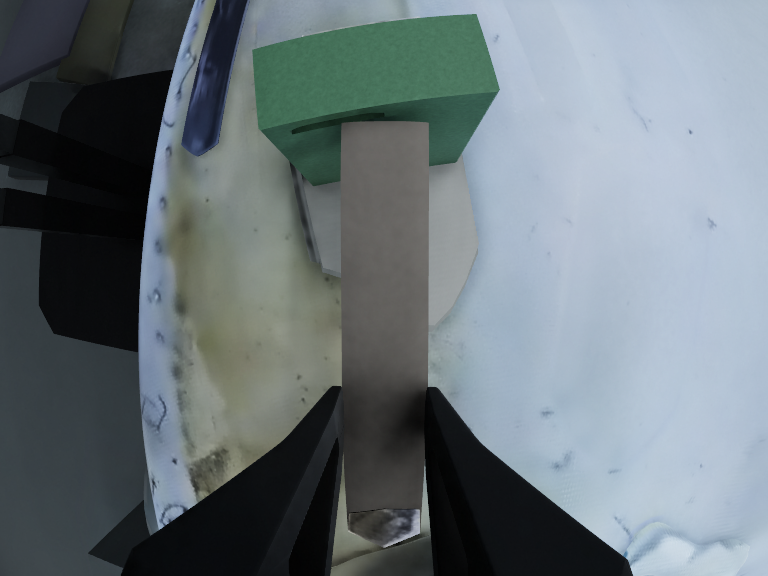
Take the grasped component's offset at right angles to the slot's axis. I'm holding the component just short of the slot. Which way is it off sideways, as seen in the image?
Right.

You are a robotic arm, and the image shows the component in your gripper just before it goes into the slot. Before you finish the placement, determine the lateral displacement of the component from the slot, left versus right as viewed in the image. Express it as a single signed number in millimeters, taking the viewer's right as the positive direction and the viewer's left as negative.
+13.8 mm

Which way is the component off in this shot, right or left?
It's off to the right.

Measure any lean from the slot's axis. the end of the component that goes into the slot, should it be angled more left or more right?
left

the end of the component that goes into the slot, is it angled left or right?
right

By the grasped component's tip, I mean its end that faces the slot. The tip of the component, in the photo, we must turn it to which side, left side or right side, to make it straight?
left
